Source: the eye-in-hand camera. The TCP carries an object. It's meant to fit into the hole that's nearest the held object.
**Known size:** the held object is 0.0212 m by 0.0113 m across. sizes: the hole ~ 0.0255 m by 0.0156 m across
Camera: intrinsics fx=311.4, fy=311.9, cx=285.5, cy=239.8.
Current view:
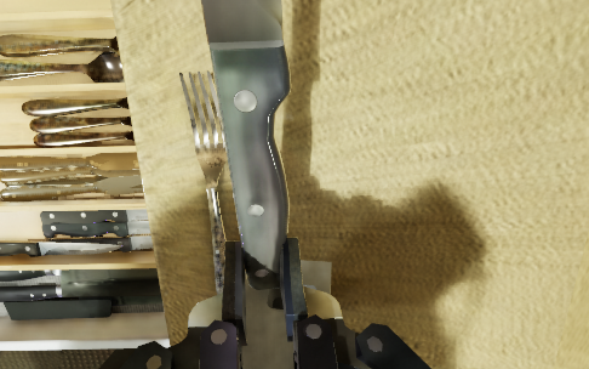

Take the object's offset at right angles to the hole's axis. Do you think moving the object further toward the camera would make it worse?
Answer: No
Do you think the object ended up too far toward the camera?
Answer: No
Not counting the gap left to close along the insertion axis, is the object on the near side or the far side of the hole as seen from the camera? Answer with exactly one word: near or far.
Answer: far
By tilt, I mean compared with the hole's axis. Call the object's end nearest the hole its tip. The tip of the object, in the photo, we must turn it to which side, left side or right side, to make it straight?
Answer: right
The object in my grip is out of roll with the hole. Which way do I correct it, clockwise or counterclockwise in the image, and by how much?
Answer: Clockwise, by 14.5°.
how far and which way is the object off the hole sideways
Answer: 10.0 mm left
